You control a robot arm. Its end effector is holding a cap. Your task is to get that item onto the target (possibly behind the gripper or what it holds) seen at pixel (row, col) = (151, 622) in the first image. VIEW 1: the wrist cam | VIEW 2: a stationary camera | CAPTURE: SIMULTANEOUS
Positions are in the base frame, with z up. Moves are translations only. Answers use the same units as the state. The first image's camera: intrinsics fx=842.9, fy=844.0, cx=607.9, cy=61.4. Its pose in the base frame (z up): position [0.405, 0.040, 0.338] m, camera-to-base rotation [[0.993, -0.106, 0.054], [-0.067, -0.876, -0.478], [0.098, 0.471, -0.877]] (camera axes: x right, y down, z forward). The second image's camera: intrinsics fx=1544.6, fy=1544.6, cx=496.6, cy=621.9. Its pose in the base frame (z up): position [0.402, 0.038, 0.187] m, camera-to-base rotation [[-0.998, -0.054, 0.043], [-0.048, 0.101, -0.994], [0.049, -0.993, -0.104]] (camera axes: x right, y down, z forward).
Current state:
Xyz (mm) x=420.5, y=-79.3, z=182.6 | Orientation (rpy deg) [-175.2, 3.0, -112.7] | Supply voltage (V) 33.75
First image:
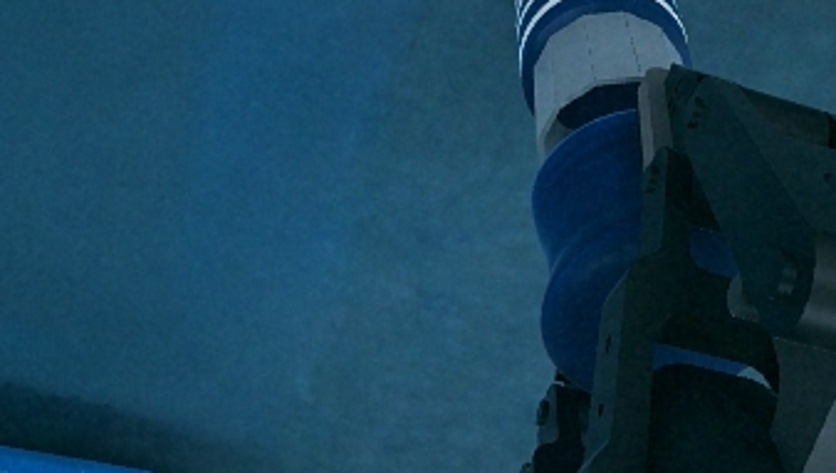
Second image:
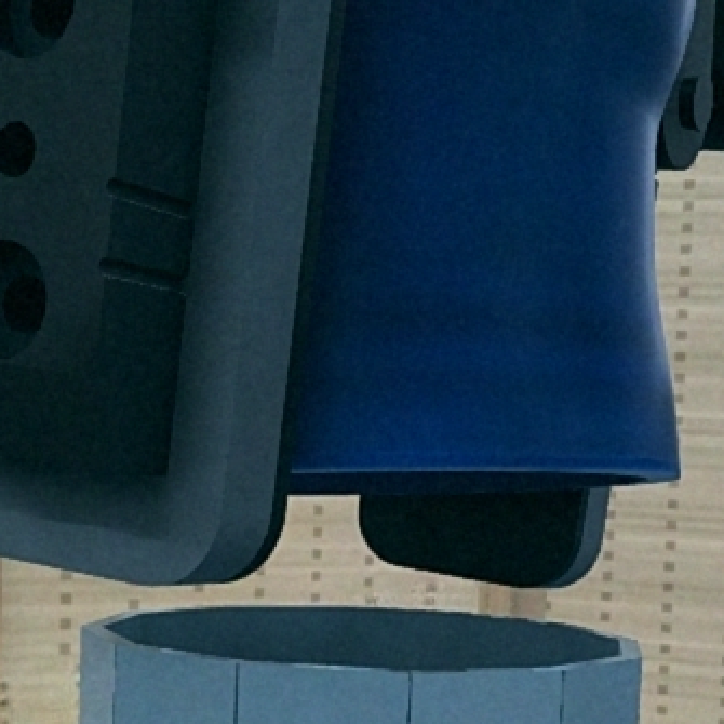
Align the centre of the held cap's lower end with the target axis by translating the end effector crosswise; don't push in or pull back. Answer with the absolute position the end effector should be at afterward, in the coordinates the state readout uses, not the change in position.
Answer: x=419.4, y=-74.4, z=182.6
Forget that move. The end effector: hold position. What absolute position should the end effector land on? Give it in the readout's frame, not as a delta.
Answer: x=420.5, y=-79.3, z=182.6
